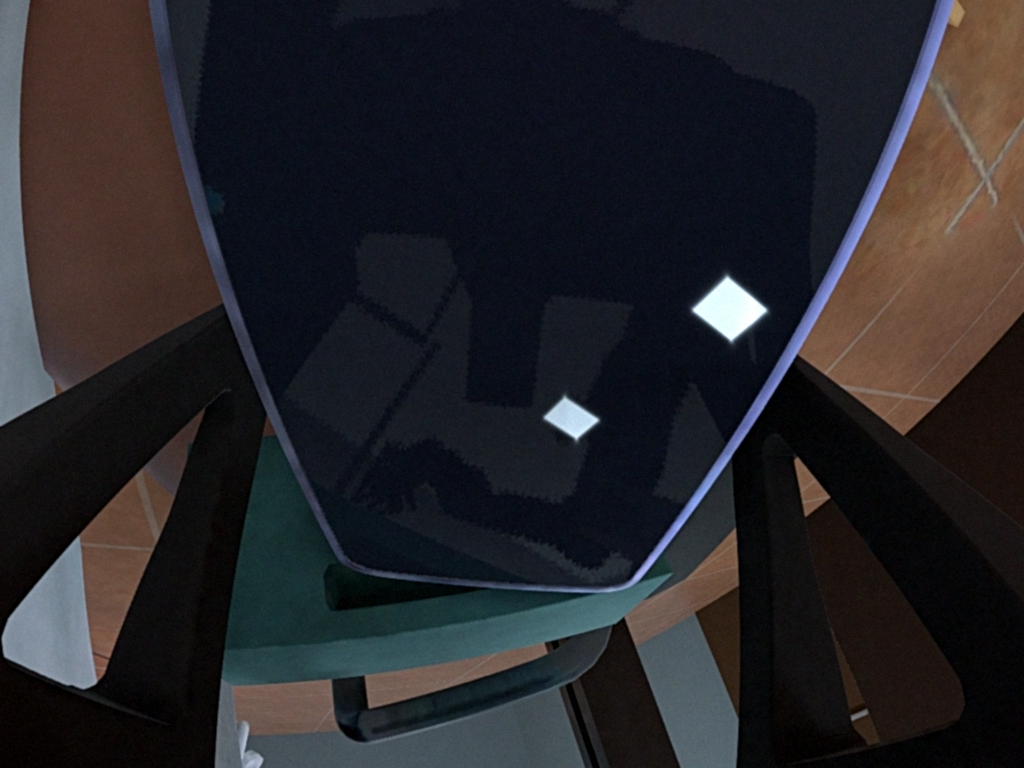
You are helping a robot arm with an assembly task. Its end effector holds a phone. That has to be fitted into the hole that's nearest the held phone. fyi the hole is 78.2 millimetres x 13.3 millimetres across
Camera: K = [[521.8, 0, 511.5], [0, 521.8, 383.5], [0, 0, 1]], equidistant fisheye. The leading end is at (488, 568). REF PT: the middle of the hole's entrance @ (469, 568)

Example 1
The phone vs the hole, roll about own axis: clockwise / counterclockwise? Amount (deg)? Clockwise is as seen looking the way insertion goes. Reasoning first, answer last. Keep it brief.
Across its leading end, its midline runs from (364, 555) to (612, 574)
Matched to the hole, that would run from (363, 591) to (604, 540)
So it's rolled about 18° clockwise
Final answer: 18° clockwise
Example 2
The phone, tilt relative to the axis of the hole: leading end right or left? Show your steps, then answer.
Leading end at (488, 568)
50 mm back along its center line: (498, 468)
If it were straight, that would be at (525, 466)
The difference has a component of 25.5 px left
At about 5.43 px/mm, that's 25.5 / 5.43 = 4.7 mm
Its rear end leans asin(4.7 / 50) = 5° that way, so its leading end points right
Final answer: Right
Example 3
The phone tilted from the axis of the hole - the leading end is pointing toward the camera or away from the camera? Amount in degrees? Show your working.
Leading end at (488, 568)
50 mm back along its center line: (498, 468)
If it were straight, that would be at (525, 466)
The difference has a component of 9.4 px toward the camera
At about 4.44 px/mm, that's 9.4 / 4.44 = 2.1 mm
Its rear end leans asin(2.1 / 50) = 2° that way, so its leading end points away from the camera
Final answer: 2° away
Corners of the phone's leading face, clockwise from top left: (367, 536), (611, 555), (613, 594), (360, 574)
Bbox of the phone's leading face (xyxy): [360, 536, 613, 594]
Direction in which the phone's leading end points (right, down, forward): [-0.08, 0.66, 0.74]
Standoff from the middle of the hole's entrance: 3.1 mm
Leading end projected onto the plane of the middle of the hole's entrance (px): (486, 572)
